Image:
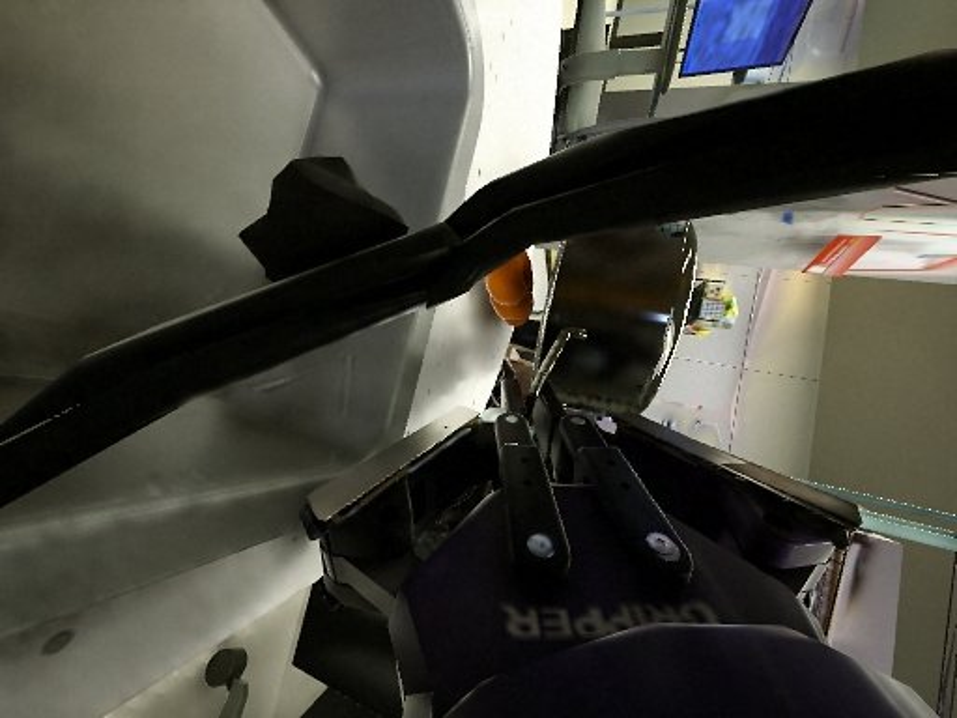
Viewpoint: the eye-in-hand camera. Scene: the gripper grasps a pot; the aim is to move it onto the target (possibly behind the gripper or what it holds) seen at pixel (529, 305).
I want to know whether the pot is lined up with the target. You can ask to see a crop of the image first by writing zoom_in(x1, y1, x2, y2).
zoom_in(380, 110, 740, 470)
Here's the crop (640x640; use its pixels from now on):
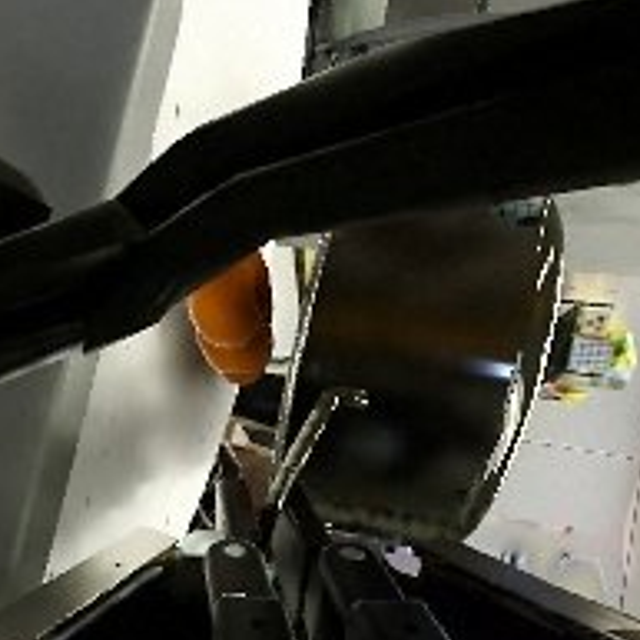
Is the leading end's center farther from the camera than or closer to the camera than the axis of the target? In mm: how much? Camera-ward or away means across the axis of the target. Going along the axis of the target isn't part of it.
Hard to tell from this view: probably between 18.0 mm closer and 7.0 mm farther. I'd look again from closer, or from another side.
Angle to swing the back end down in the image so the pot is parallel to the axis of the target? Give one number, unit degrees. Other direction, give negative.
-3.2
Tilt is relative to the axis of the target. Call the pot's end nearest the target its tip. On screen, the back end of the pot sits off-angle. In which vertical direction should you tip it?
Up
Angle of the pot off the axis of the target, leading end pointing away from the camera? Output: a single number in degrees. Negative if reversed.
-1.1
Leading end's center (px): (316, 348)
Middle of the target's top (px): (266, 347)
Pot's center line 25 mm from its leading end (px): (388, 361)
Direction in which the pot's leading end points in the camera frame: [-0.93, -0.23, 0.28]
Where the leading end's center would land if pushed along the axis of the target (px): (268, 342)
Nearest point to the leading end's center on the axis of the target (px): (314, 354)
